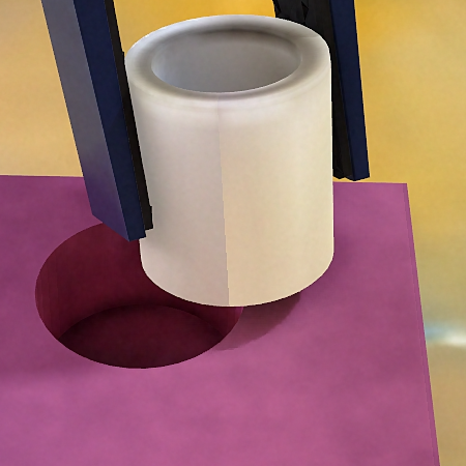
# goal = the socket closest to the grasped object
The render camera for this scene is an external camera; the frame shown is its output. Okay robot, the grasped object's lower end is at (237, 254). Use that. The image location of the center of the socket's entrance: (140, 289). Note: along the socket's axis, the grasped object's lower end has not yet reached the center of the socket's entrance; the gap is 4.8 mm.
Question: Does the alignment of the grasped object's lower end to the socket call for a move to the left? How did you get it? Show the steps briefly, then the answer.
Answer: Lower end at (237, 254), socket at (140, 289)
Gap along the axis ≈ 4.8 mm
Pushed straight in, it lands at (236, 270)
Its miss has a component of 95.9 px to the right
Scale that way ≈ 4.55 px/mm
Offset = 95.9 / 4.55 = 21.1 mm
=> Yes
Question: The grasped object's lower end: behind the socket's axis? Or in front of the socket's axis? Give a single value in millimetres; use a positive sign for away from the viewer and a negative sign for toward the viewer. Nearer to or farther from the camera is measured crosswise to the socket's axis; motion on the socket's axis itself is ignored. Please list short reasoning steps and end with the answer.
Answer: Lower end at (237, 254), socket at (140, 289)
Gap along the axis ≈ 4.8 mm
Pushed straight in, it lands at (236, 270)
Its miss has a component of 20.9 px away from the viewer
Scale that way ≈ 3.24 px/mm
Offset = 20.9 / 3.24 = 6.5 mm
=> +6.5
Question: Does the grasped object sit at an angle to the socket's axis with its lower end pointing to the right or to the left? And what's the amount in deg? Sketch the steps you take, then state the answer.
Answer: Lower end at (237, 254)
30 mm back along its center line: (230, 133)
If it were straight, that would be at (241, 151)
The difference has a component of 10.9 px to the left
At about 4.81 px/mm, that's 10.9 / 4.81 = 2.3 mm
Its rear end leans asin(2.3 / 30) = 4° that way, so its lower end points to the right
=> Right, 4 degrees
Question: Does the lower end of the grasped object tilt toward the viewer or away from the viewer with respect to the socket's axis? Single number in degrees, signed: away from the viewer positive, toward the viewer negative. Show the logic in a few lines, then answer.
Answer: Lower end at (237, 254)
30 mm back along its center line: (230, 133)
If it were straight, that would be at (241, 151)
The difference has a component of 20.2 px away from the viewer
At about 3.13 px/mm, that's 20.2 / 3.13 = 6.5 mm
Its rear end leans asin(6.5 / 30) = 13° that way, so its lower end points toward the viewer
=> -13
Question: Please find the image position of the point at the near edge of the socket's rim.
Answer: (136, 368)
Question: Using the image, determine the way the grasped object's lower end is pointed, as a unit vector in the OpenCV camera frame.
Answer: [0.07, 0.85, 0.52]
